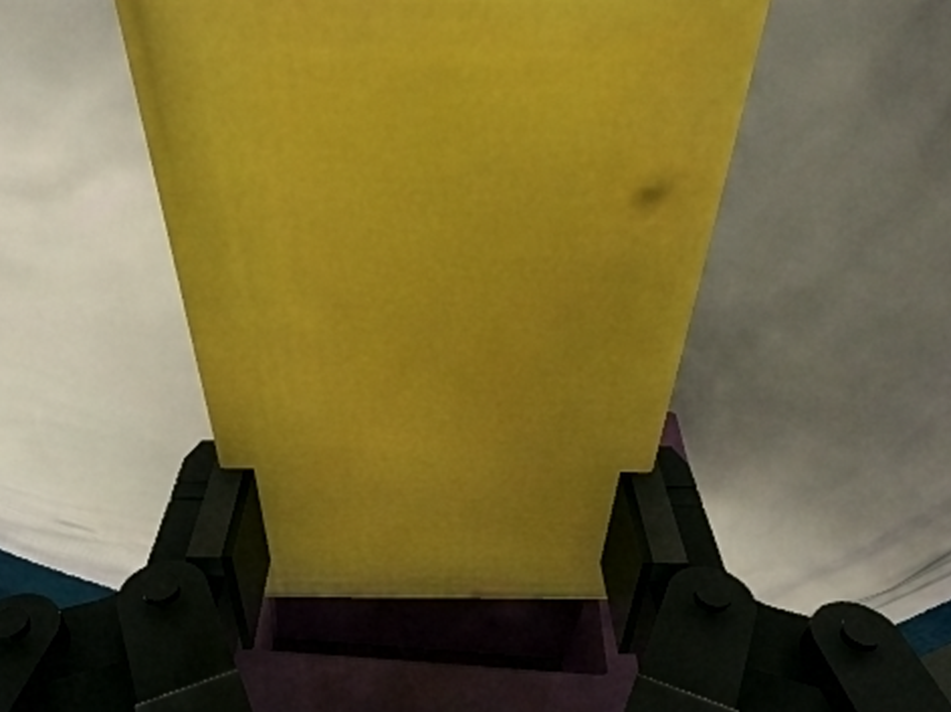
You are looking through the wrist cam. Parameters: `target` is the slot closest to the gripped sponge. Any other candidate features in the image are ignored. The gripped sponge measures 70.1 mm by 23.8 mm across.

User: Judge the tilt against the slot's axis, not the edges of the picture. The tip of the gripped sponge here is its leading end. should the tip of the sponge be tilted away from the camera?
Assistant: yes
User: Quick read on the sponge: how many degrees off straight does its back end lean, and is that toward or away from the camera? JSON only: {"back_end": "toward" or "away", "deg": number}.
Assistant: {"back_end": "away", "deg": 4}
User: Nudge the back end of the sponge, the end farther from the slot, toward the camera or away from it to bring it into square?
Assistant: Toward the camera
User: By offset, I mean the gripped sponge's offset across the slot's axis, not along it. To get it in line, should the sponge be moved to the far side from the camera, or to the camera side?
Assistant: To the camera side, 3.9 mm.
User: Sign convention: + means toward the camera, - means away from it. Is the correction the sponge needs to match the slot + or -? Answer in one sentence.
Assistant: The correction is +.
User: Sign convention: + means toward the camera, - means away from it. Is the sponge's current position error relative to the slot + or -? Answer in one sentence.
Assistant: The error is -.
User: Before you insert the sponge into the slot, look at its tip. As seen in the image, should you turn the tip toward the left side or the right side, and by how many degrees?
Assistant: The left side, 5 degrees
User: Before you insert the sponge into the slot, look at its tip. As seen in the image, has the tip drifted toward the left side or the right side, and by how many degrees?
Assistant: The right side, 5 degrees
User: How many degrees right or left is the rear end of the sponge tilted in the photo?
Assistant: 5° left.
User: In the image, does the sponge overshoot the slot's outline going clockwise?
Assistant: No.
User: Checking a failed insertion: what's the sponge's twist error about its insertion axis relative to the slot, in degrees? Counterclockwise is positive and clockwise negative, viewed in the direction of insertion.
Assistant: 2°
